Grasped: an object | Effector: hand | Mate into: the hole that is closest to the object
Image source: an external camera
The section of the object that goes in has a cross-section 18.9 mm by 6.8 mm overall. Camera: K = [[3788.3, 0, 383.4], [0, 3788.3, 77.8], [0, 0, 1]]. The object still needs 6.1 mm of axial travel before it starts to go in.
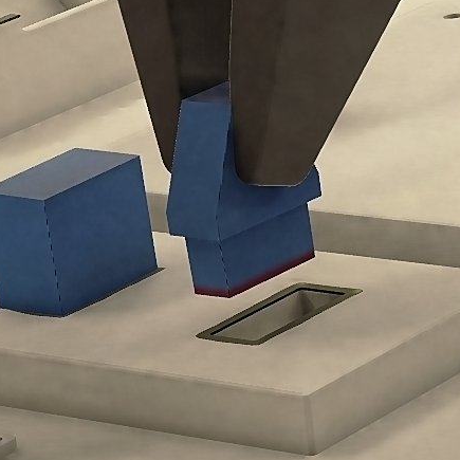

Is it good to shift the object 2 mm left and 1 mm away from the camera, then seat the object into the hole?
No. That move goes the wrong way. Move the object 2 mm right and 1 mm away from the camera. Then slide it straight in.
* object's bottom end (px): (255, 276)
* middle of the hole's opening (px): (278, 313)
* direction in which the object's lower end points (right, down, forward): [0.13, 0.96, 0.24]
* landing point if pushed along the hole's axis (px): (260, 317)
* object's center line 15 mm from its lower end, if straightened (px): (241, 172)
